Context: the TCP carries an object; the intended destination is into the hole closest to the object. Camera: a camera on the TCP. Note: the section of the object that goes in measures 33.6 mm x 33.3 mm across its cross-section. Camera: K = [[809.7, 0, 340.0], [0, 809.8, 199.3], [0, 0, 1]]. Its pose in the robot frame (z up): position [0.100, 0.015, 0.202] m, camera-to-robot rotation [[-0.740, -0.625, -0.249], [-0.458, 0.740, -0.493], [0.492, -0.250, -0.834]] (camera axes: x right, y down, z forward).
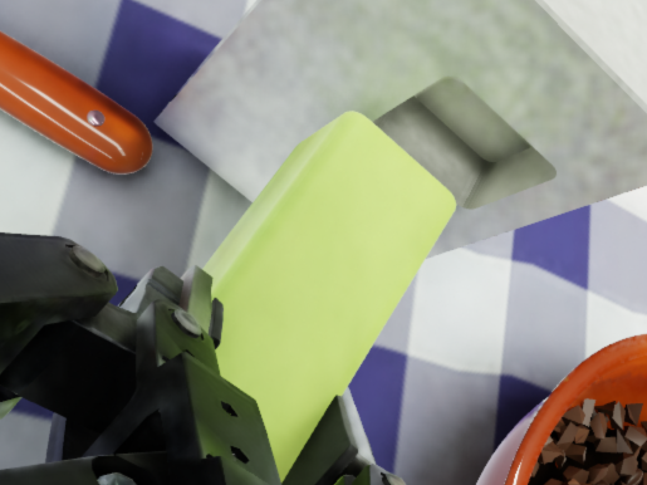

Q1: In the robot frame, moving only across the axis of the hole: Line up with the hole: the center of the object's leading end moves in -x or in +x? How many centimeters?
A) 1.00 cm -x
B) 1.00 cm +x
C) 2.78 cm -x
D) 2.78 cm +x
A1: A

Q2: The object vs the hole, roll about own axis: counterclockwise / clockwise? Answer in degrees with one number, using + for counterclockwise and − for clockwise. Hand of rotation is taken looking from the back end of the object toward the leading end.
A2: 1.5

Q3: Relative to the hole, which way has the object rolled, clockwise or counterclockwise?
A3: counterclockwise

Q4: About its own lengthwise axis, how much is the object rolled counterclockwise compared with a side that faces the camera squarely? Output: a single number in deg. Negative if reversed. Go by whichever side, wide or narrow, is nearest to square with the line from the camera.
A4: -14.5

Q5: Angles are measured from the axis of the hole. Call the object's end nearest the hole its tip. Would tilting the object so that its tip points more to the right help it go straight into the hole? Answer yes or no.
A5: no

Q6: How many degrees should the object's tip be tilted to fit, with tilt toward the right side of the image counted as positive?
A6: -3.2°

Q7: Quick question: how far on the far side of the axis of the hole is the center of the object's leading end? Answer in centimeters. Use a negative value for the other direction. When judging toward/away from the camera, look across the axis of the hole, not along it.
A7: 0.99

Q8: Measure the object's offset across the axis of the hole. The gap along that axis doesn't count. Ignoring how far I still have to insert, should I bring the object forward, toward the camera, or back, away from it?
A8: I should bring it forward.

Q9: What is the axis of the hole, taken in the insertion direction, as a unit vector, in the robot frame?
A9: [0.00, -1.00, 0.00]

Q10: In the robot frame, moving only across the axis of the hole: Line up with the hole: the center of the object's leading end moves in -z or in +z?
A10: +z

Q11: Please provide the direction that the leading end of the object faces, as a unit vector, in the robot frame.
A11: [-0.02, -0.99, 0.10]

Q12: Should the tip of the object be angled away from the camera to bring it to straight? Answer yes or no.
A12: yes

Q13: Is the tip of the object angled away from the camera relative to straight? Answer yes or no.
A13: no
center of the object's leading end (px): [377, 168]
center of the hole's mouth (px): [460, 148]
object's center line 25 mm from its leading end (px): [321, 250]
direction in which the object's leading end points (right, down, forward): [0.52, -0.75, 0.41]
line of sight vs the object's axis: 62.4 degrees
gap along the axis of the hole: 0.95 cm
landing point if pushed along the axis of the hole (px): [394, 140]
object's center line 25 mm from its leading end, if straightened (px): [328, 249]
